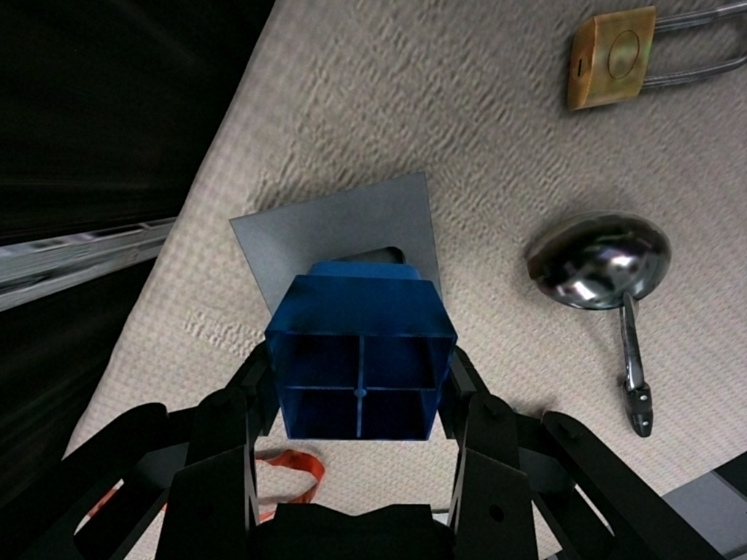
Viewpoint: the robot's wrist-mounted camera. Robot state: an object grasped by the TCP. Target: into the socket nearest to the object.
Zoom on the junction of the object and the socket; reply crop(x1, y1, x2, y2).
crop(220, 190, 480, 450)
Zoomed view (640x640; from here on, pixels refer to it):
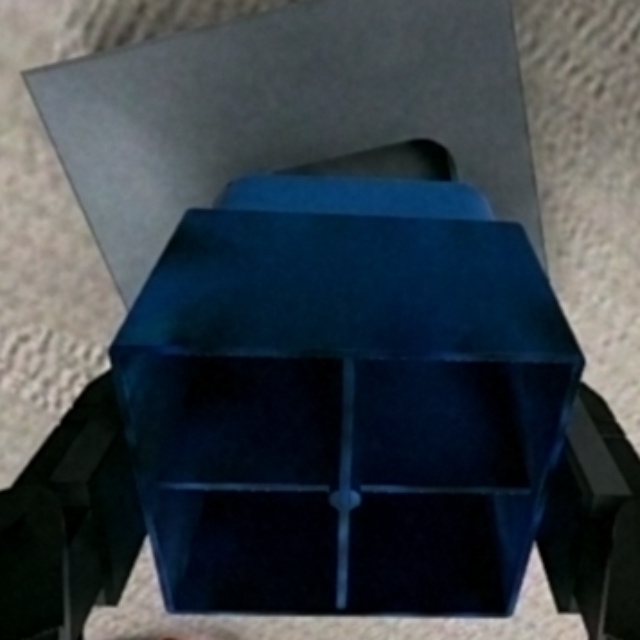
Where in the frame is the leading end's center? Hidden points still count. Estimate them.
(353, 293)
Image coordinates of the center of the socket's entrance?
(354, 273)
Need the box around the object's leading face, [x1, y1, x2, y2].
[218, 171, 495, 390]
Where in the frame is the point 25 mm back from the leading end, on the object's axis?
(350, 365)
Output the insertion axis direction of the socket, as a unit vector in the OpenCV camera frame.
[-0.03, -0.37, 0.93]
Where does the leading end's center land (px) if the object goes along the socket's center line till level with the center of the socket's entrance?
(354, 274)
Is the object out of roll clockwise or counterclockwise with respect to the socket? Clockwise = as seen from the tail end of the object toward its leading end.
Clockwise
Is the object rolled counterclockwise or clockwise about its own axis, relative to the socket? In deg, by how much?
15.6 deg clockwise
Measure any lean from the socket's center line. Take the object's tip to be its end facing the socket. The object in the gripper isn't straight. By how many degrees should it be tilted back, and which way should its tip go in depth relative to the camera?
7.2°, tip away from the camera
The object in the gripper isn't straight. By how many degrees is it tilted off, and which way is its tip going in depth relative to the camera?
7.2°, tip toward the camera
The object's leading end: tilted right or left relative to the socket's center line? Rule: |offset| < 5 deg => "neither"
neither
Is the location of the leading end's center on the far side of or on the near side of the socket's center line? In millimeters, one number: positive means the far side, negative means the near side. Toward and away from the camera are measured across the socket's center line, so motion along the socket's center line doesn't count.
0.1
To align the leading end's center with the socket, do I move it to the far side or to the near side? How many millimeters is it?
0.1 mm to the near side
